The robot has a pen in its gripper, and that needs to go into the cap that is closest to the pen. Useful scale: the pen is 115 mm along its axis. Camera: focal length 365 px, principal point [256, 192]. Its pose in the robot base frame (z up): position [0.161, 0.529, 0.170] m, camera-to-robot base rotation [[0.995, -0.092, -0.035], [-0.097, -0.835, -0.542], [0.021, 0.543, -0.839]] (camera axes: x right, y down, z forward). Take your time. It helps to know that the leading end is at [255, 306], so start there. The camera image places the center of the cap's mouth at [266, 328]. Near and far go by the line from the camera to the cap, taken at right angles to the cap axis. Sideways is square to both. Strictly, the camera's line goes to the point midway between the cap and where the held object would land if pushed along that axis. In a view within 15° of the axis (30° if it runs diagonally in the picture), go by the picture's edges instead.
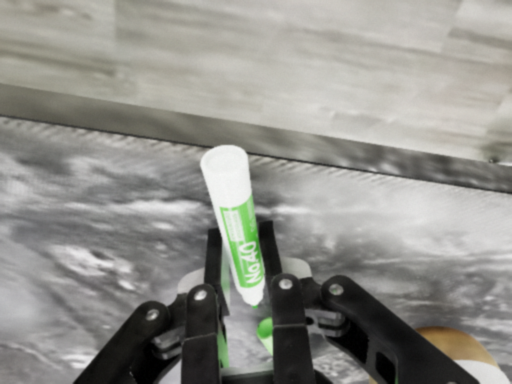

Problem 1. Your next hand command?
Swing the pen's back end 14° left and 24° farther from the camera, pivoting on its leading end. Move the pen 3.8 mm left and 3.8 mm farther from the camera. Then slide it straight in.

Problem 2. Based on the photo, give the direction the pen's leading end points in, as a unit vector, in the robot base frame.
[0.01, -0.98, -0.21]

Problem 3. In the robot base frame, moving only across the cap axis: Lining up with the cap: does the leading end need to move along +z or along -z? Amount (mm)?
-z, 1.3 mm

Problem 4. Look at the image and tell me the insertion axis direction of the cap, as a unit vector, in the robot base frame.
[0.42, -0.91, 0.00]

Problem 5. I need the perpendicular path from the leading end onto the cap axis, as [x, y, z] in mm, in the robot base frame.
[-4.8, -2.2, -1.3]

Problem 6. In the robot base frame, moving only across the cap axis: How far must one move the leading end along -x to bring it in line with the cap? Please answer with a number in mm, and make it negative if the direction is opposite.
4.8

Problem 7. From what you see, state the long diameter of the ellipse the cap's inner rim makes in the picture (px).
20 px

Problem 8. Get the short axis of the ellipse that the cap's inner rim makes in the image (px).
15 px

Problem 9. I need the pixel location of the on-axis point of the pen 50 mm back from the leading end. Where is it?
[244, 258]

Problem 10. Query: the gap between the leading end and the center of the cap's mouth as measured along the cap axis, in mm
23.2 mm

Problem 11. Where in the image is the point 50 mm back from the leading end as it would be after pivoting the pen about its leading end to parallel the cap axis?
[207, 253]

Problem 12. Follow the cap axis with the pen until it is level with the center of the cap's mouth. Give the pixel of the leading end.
[273, 326]

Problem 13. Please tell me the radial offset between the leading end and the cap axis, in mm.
5.4 mm
